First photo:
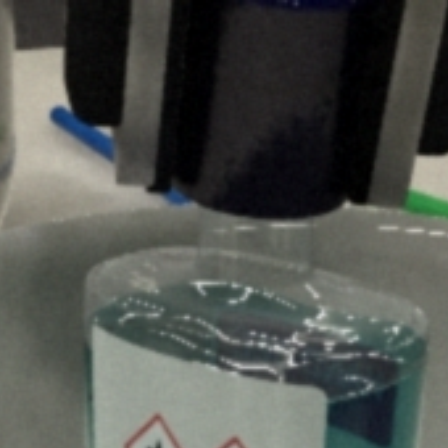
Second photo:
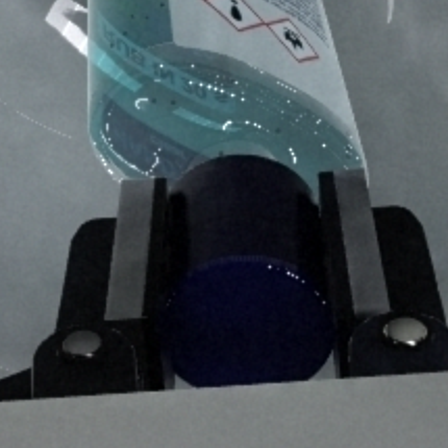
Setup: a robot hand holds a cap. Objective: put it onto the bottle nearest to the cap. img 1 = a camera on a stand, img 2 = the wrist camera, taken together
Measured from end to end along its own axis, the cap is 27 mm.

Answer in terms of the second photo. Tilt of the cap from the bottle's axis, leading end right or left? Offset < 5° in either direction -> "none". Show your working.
Leading end at (240,219)
20 mm back along its center line: (244,304)
If it were straight, that would be at (254,314)
The difference has a component of 8.4 px left
At about 7.21 px/mm, that's 8.4 / 7.21 = 1.2 mm
Its rear end leans asin(1.2 / 20) = 3° that way, so its leading end points right
Final answer: none

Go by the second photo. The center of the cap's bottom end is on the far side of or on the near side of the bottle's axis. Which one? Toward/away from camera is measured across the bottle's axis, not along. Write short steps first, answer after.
The second photo: leading end at (240,219), bottle at (234,178)
The first photo: leading end at (258,183), bottle at (252,267)
Let g be the gap along the axis, d the offset away from the second photo's camera, and s the offset to the right in the second photo
s ≈ 0.0 mm
In the second photo it looks 6.2 mm out along the axis: 0.64 g + 0.77 d = 6.2
In the first photo it looks 10.6 mm out along the axis: 0.94 g + 0.33 d - 0.06 s = 10.6
Solving: g = 11.9 mm, d = -1.9 mm
Final answer: Near side

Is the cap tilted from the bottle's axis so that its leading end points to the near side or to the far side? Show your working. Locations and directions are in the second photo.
If it were straight, the cap would be seen about 41° from end-on
It's seen about 35° from end-on
Its rear end leans 41 - 35 = 6° to the near side, so its leading end points to the far side
Final answer: Far side
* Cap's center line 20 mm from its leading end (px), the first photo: (277,25)
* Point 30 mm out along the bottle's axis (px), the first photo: (261,34)
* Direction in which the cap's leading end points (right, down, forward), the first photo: [-0.08, 0.82, 0.56]
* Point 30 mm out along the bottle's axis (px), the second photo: (254,314)
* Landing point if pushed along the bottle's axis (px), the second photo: (233,170)
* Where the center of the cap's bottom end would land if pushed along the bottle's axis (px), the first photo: (254,271)
